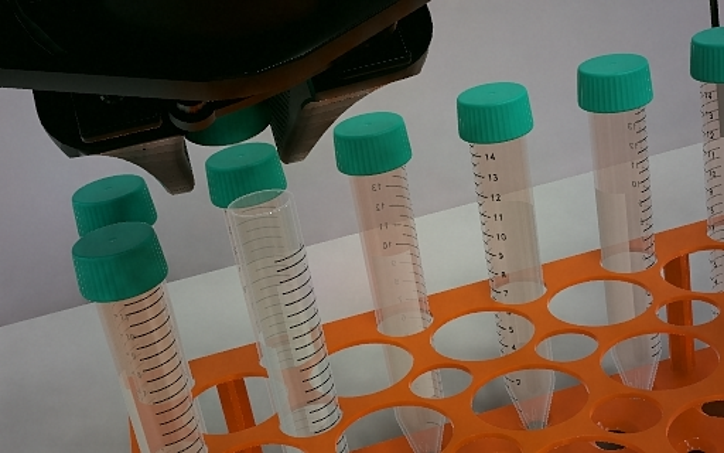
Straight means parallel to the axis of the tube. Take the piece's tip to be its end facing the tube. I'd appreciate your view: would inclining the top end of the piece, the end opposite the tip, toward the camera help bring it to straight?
No
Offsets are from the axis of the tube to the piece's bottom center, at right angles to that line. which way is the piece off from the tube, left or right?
left
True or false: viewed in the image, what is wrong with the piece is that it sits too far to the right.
False
